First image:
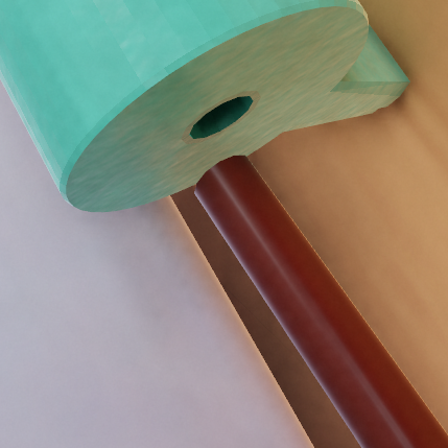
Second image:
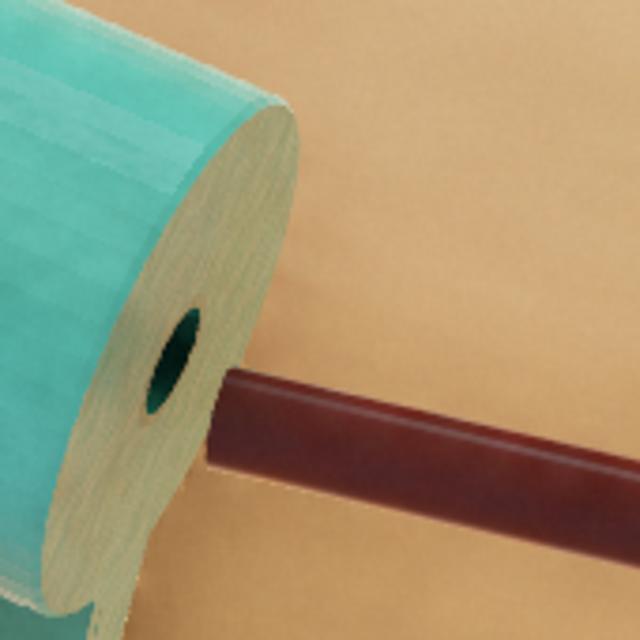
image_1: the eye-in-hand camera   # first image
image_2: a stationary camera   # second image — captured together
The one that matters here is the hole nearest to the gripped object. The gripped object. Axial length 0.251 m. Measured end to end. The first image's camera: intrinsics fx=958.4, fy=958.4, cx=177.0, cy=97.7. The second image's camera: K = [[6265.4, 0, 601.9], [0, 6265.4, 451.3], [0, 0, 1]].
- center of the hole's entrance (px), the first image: (221, 117)
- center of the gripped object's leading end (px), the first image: (222, 176)
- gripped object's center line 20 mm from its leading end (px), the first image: (336, 341)
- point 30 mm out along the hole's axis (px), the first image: (388, 387)
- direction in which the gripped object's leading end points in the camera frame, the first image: [-0.49, -0.70, 0.52]
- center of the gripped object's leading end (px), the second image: (220, 417)
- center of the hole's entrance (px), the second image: (173, 360)
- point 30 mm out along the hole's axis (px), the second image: (606, 556)
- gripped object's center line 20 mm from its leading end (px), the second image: (532, 490)
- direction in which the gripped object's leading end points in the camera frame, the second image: [-0.97, -0.22, 0.12]
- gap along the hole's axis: 4.8 mm
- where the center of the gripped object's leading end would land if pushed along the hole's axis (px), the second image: (150, 385)
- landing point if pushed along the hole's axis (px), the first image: (198, 137)
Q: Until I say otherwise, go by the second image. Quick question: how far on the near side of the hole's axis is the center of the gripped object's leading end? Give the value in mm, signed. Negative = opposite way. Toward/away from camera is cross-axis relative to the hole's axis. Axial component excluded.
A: 2.8
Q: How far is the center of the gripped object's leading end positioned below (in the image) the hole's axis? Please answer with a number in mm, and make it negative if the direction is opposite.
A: 2.0
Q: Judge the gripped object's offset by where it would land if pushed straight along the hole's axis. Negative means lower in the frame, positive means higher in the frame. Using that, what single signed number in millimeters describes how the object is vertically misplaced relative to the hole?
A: -2.0 mm
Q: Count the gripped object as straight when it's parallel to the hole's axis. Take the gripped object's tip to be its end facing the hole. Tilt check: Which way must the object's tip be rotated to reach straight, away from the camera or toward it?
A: The tip must be rotated 2° away from the camera.
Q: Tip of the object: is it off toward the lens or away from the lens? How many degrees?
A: Toward the lens, 2°
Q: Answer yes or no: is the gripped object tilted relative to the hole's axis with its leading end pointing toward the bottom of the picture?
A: yes
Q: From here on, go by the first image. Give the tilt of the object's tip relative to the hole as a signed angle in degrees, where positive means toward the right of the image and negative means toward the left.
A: -3°
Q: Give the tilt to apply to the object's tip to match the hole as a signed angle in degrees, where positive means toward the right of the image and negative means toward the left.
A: +3°
